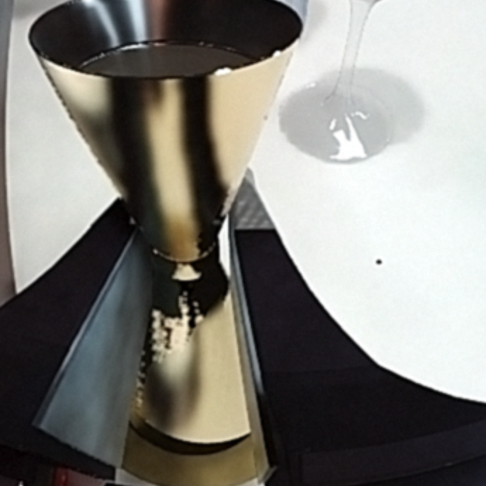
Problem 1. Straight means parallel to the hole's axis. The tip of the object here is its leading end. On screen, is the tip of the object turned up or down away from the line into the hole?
down
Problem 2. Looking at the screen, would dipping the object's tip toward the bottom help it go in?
No
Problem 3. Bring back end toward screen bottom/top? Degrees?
Toward screen bottom, 12.4°
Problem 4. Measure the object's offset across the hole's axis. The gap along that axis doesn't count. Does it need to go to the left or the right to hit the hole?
left
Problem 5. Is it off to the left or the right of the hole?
right
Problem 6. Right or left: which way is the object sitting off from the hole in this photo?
right
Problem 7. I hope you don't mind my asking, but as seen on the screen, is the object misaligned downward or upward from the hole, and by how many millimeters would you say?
Upward, 3.7 mm
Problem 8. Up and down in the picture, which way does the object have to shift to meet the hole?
Down
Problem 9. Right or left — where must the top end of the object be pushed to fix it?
It must be pushed to the right.
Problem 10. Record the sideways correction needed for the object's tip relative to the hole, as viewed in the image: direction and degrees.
Left, 1.9°
